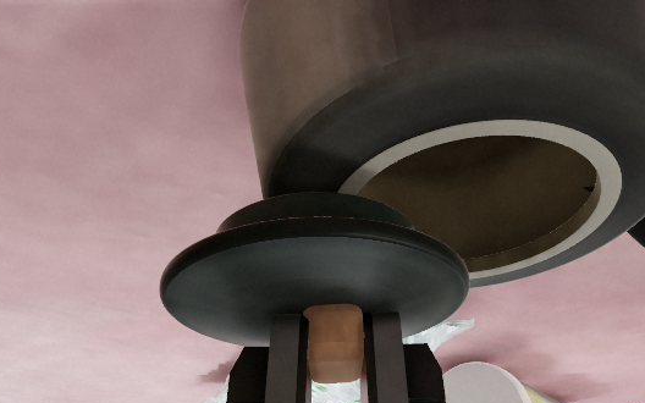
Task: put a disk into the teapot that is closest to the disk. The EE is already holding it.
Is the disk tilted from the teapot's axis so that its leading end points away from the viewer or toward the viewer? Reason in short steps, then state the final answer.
If it were straight, the disk would be seen about 60° from end-on
It's seen about 62° from end-on
Its rear end leans 62 - 60 = 2° away from the viewer, so its leading end points toward the viewer
=> Toward
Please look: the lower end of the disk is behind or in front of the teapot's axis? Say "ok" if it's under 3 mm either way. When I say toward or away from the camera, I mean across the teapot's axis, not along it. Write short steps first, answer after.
Leading end at (316, 246), teapot at (470, 218)
Gap along the axis ≈ 2.3 mm
Pushed straight in, it lands at (316, 237)
Its miss has a component of 4.6 px away from the viewer
Scale that way ≈ 2.51 px/mm
Offset = 4.6 / 2.51 = 1.8 mm
=> ok
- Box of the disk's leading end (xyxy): [213, 191, 416, 286]
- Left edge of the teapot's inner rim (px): (346, 229)
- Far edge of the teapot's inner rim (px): (462, 274)
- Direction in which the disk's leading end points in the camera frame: [-0.05, -0.88, 0.47]
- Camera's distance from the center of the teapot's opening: 11.9 cm
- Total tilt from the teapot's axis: 2°
